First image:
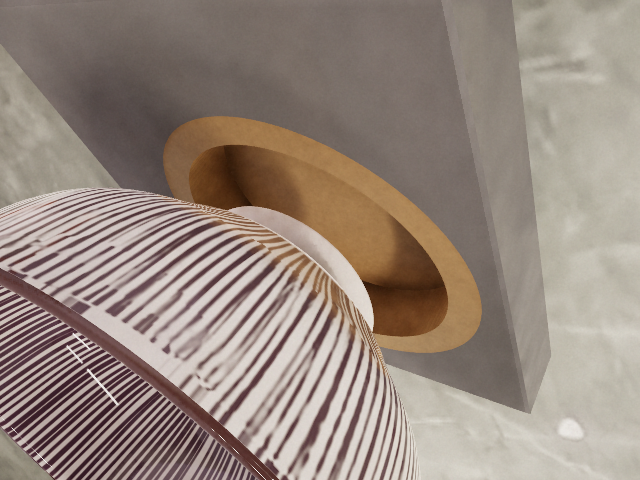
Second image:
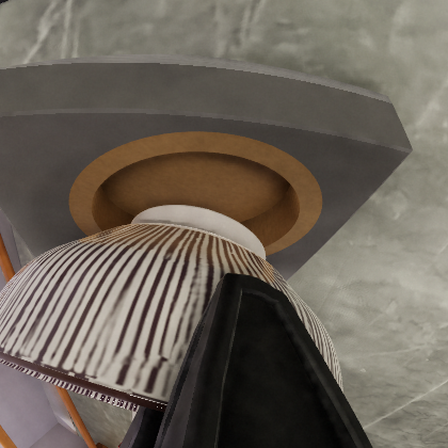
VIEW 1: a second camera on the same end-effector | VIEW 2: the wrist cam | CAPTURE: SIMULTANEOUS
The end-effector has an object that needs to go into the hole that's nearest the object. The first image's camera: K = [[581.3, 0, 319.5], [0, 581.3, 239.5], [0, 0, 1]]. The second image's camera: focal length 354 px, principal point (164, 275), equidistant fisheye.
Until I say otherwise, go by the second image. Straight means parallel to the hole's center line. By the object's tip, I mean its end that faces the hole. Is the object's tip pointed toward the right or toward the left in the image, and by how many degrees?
Toward the right, 13.2°
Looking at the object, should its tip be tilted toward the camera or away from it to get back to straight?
toward
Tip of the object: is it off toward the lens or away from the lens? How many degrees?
Away from the lens, 4.6°
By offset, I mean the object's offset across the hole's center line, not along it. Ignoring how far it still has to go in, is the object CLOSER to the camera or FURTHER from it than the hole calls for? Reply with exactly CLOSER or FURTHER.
FURTHER
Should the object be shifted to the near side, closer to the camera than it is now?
Yes
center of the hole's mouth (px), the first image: (310, 252)
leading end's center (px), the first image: (288, 284)
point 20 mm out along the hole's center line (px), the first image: (271, 314)
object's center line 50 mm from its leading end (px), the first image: (156, 442)
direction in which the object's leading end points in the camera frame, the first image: [0.50, -0.60, 0.62]
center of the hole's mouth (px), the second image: (195, 219)
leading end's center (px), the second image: (197, 246)
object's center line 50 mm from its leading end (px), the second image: (158, 384)
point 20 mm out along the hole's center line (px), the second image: (195, 270)
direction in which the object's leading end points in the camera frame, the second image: [0.27, -0.88, 0.39]
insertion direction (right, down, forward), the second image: [0.03, -0.94, 0.35]
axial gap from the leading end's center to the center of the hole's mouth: 10.4 mm
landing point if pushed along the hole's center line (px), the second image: (196, 220)
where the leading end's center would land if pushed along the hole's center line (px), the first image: (308, 253)
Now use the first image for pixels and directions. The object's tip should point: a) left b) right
a
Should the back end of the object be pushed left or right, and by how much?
Right, 6.2°
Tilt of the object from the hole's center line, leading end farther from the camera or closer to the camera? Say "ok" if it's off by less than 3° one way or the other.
farther
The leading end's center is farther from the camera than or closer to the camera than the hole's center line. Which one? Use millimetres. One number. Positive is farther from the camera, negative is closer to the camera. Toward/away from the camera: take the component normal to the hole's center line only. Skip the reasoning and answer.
+1.1
